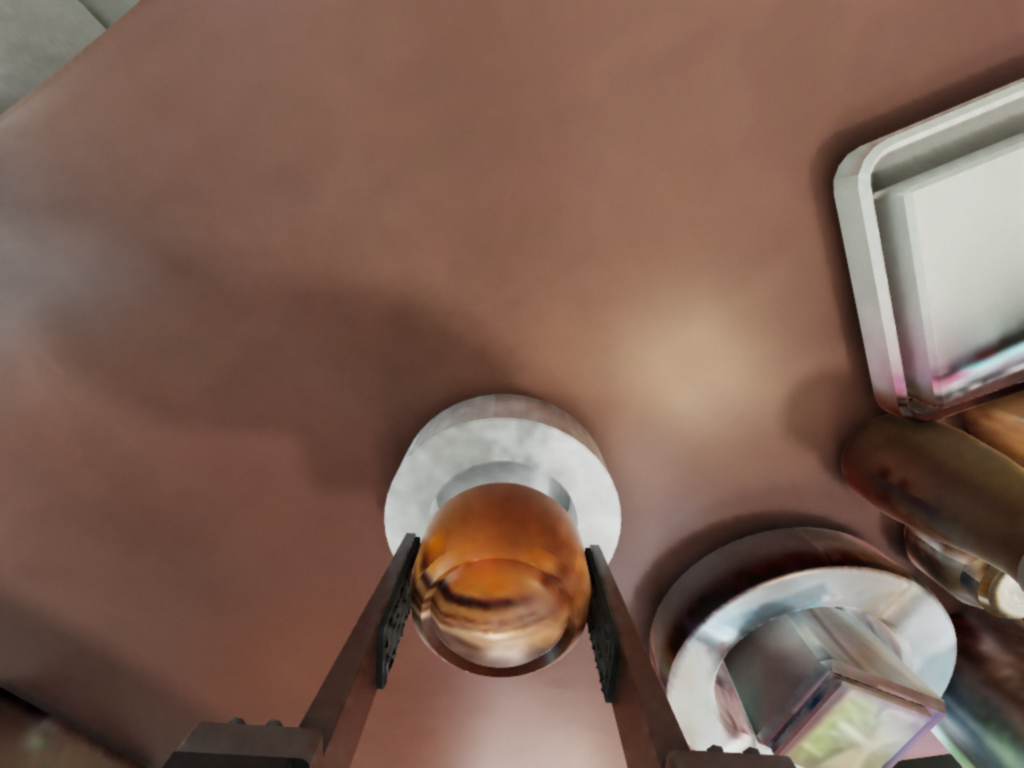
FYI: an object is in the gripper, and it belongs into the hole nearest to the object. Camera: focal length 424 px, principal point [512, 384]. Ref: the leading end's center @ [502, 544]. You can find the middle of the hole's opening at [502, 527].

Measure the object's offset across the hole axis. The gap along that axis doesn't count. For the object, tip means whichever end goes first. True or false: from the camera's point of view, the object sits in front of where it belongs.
True
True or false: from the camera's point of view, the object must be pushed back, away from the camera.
True
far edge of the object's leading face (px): [501, 602]
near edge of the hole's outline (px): [504, 460]
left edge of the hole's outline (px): [427, 526]
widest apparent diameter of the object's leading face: 147 px
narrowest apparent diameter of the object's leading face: 121 px
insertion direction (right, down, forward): [0.00, -0.31, 0.95]
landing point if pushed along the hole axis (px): [503, 516]
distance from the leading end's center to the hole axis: 6.3 mm
